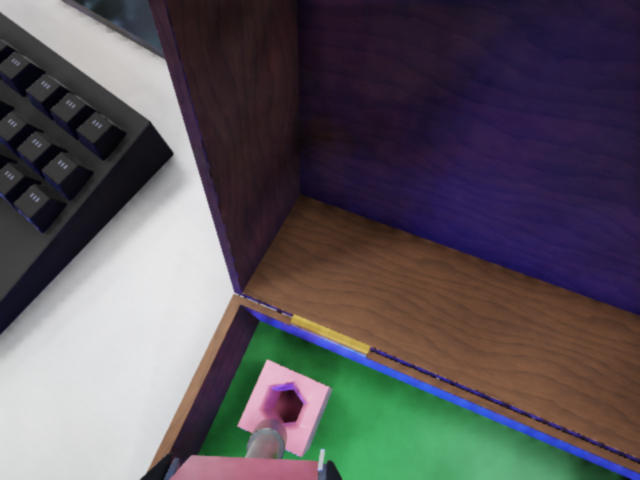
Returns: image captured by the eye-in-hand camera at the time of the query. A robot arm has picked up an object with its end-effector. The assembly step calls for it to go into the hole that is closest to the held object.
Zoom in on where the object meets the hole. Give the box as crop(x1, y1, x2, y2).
crop(170, 320, 330, 480)
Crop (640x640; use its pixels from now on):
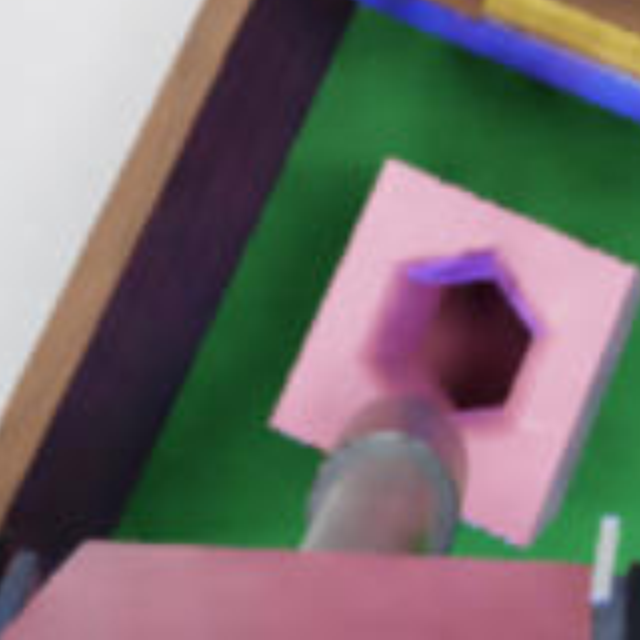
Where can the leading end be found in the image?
(399, 466)
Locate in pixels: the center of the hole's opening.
(453, 346)
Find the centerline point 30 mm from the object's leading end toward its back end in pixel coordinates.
(358, 580)
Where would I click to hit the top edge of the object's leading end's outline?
(401, 393)
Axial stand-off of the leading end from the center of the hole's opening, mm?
Can't tell exactly from nearly end-on: probably 0 to 19 mm. A look from the side would settle it.
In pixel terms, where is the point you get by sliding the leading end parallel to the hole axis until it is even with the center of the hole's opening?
(432, 452)
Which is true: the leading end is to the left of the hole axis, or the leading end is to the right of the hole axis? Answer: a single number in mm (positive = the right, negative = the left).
-1.7
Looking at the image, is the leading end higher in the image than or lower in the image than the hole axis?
Lower
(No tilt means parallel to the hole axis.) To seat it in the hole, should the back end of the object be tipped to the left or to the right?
left
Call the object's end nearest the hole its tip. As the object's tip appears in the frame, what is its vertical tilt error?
Tip tilted up
